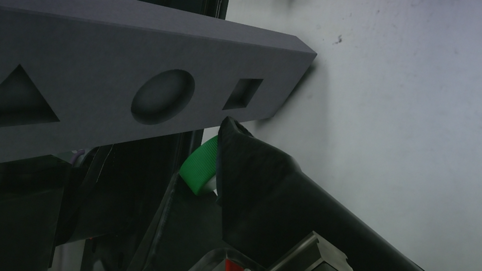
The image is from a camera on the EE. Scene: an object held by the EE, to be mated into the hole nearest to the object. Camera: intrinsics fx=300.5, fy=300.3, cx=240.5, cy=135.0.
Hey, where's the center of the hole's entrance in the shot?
(164, 98)
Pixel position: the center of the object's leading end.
(207, 154)
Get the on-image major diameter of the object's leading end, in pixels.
68
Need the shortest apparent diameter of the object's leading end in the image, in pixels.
20
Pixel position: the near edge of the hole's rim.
(149, 79)
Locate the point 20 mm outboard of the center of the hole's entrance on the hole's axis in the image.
(187, 127)
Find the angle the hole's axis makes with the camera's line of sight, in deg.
53
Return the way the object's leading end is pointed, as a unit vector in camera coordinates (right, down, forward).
[-0.63, -0.73, 0.27]
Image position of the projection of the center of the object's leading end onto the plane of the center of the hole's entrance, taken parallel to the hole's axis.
(167, 104)
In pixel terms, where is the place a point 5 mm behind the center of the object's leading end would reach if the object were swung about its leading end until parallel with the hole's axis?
(213, 162)
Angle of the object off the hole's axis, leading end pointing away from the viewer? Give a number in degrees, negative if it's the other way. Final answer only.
-7
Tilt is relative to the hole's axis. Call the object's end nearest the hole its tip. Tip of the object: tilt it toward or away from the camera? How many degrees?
Away, 7°
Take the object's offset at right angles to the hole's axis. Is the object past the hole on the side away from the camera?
Yes
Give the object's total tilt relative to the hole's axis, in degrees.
7
